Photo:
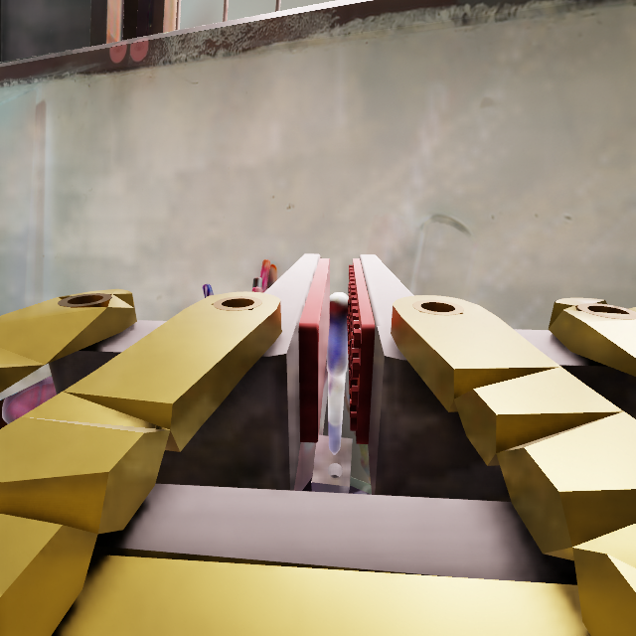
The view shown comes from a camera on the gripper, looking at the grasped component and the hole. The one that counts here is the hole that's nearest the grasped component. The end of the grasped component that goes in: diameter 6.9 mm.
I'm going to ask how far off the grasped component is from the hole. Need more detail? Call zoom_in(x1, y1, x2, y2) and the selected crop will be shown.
zoom_in(280, 410, 380, 510)
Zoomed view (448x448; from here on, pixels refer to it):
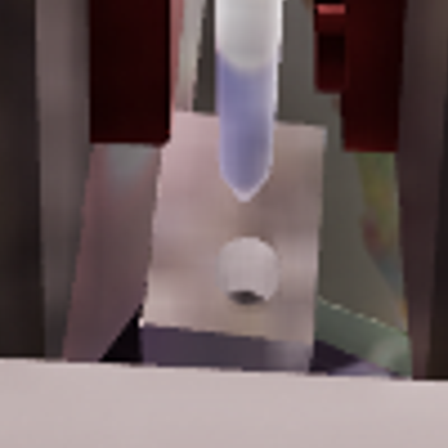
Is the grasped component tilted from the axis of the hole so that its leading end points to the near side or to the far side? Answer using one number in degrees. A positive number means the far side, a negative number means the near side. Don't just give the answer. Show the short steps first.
Leading end at (243, 196)
50 mm back along its center line: (247, 63)
If it were straight, that would be at (257, 18)
The difference has a component of 44.1 px to the near side
At about 7.91 px/mm, that's 44.1 / 7.91 = 5.6 mm
Its tail end leans asin(5.6 / 50) = 6° that way, so its leading end points to the far side
Answer: 6
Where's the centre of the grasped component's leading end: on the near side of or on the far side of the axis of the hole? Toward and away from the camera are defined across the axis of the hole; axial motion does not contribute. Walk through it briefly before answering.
Leading end at (243, 196), hole at (247, 271)
Gap along the axis ≈ 34.9 mm
Pushed straight in, it lands at (236, 290)
Its miss has a component of 20.2 px to the near side
Scale that way ≈ 6.56 px/mm
Offset = 20.2 / 6.56 = 3.1 mm
Answer: Near side
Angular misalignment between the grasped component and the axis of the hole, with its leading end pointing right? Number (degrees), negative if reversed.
1
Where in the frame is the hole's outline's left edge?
(213, 267)
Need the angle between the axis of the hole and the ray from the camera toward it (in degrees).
21
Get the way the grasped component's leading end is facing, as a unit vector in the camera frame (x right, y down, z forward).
[0.03, 0.60, 0.80]
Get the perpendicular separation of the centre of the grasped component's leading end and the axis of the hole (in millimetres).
3.4
